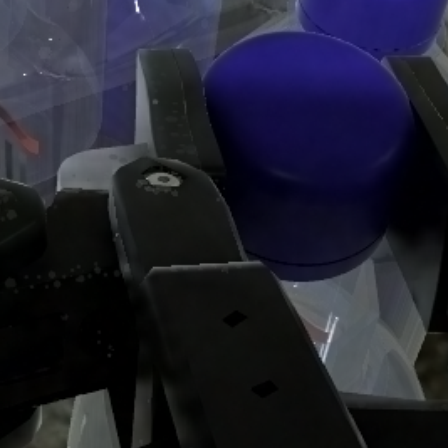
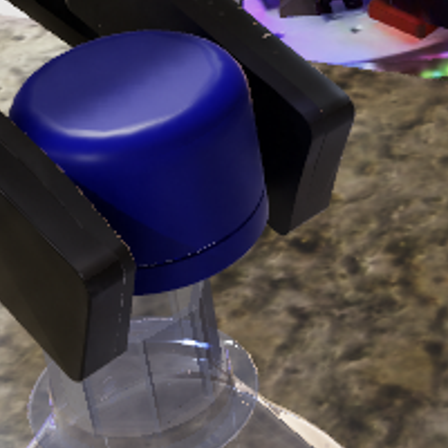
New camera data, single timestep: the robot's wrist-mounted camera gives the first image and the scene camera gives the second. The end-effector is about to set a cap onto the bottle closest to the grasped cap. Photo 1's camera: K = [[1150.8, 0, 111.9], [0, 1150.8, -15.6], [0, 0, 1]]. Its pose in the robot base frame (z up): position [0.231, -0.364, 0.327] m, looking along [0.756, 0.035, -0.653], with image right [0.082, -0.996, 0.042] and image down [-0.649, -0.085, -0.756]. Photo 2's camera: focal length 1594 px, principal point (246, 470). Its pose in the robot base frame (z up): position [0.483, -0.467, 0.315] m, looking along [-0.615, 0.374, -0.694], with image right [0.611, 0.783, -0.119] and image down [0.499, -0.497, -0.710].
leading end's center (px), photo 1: (285, 194)
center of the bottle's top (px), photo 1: (299, 280)
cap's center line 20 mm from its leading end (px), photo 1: (309, 100)
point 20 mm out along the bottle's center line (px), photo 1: (322, 192)
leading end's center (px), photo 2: (154, 225)
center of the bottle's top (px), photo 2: (119, 288)
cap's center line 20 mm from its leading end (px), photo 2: (122, 85)
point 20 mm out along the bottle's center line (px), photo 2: (91, 161)
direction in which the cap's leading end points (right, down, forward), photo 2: [0.15, 0.71, 0.68]
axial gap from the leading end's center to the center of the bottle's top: 11.4 mm
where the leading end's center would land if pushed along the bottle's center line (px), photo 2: (168, 296)
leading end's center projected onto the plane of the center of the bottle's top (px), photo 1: (274, 243)
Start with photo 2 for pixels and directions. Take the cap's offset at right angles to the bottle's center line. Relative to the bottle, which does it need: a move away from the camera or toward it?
away
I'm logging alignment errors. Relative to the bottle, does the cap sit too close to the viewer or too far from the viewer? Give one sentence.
It sits too close to the viewer.
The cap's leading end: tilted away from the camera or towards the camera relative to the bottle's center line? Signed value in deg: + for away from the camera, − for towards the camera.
-1
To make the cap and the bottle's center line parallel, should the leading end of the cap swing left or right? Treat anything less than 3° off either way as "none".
none
